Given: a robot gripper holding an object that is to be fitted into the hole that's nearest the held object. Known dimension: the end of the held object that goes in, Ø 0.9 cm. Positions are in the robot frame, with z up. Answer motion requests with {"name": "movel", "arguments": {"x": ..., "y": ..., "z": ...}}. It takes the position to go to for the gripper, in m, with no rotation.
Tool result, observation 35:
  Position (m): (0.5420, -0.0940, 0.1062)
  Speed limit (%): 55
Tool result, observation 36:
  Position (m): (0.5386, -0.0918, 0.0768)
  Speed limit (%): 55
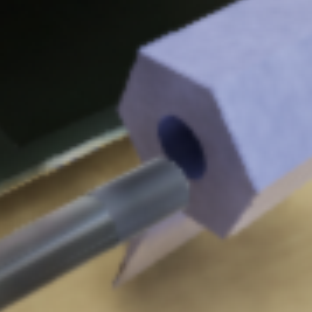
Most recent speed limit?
55%
